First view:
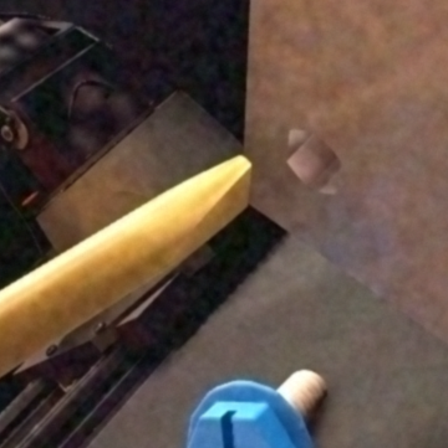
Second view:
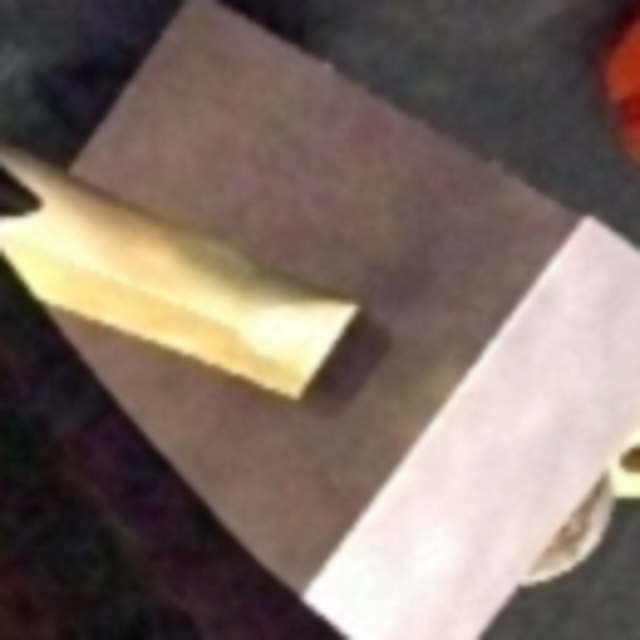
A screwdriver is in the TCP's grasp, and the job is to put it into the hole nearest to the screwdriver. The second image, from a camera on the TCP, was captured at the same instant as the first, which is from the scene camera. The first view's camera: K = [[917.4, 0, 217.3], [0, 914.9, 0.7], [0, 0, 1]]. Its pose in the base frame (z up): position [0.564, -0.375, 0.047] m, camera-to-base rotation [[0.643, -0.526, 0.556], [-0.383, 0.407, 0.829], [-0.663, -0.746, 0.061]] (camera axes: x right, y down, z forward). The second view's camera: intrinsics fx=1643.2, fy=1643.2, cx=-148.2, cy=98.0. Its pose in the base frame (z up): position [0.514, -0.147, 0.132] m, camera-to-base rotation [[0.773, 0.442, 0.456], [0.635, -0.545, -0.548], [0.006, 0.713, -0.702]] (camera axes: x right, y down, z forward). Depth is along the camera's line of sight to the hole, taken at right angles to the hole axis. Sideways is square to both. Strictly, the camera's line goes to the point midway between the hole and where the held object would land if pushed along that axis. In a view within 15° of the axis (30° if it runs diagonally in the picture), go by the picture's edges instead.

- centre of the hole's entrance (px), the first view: (313, 162)
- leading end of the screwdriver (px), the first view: (245, 180)
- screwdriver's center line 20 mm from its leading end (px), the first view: (156, 235)
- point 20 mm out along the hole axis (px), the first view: (245, 234)
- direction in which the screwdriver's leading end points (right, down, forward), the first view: [0.78, -0.39, 0.49]
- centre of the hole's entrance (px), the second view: (335, 356)
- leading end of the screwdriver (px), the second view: (319, 345)
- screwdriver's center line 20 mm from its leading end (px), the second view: (208, 299)
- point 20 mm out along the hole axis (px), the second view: (216, 287)
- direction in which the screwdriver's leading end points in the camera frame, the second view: [0.72, 0.32, 0.62]
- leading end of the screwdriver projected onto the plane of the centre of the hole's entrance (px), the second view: (381, 381)
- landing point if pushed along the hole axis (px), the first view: (280, 145)
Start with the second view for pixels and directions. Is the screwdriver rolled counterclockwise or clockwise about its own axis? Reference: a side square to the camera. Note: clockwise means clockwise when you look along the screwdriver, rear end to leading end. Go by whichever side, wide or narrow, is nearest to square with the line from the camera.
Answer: clockwise
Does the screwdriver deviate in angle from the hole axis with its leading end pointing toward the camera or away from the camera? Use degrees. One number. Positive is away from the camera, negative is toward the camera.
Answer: 11
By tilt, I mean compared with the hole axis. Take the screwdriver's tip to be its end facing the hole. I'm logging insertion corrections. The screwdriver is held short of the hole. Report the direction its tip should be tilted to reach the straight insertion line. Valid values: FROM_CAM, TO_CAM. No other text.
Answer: TO_CAM
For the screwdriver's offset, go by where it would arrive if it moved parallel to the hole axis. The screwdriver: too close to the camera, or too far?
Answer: Too close
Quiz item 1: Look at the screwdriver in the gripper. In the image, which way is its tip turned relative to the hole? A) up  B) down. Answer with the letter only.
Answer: A
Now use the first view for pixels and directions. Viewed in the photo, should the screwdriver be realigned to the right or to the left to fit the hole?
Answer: Right
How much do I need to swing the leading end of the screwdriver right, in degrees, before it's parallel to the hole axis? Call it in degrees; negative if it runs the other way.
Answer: -12
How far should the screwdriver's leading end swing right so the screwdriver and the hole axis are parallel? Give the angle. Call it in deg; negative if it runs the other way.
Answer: -12
